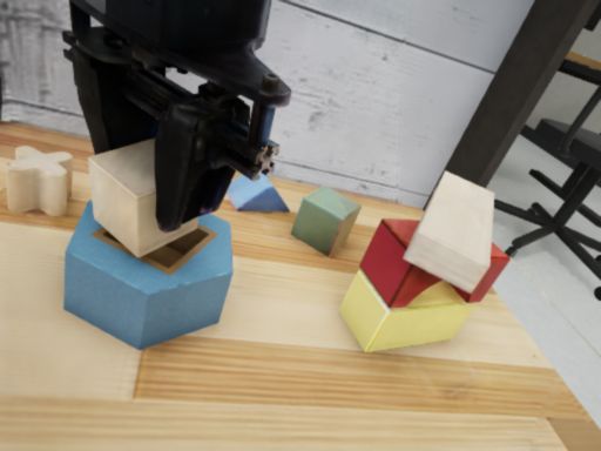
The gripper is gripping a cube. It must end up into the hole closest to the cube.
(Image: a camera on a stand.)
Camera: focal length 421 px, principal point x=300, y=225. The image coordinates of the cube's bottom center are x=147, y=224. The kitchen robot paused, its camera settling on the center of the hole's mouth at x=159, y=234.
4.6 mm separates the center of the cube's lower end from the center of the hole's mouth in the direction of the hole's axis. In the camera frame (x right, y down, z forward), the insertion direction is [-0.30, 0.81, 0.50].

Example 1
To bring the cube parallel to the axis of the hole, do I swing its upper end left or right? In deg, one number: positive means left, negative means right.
-5.8
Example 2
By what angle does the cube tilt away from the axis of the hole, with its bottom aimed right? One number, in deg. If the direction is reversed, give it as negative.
+5.8
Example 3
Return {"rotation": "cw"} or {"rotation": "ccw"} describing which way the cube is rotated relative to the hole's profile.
{"rotation": "cw"}
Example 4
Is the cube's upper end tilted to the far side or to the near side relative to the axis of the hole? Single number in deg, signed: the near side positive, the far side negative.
+6.2
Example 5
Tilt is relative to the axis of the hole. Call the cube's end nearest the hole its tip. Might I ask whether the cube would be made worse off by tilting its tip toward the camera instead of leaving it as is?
No
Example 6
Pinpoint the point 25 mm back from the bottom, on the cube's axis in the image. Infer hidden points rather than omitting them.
x=147, y=174
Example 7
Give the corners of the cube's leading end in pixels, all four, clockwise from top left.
x=93, y=219, x=154, y=194, x=197, y=228, x=138, y=259
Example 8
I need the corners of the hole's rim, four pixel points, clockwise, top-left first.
x=101, y=234, x=151, y=205, x=209, y=234, x=168, y=268
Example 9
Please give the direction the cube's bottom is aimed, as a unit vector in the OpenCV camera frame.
[-0.22, 0.76, 0.62]
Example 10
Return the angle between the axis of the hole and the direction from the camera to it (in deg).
54.0 degrees
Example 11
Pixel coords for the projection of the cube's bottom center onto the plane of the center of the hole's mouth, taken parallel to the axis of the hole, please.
x=145, y=232
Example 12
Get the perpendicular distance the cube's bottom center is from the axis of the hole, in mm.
5.4 mm
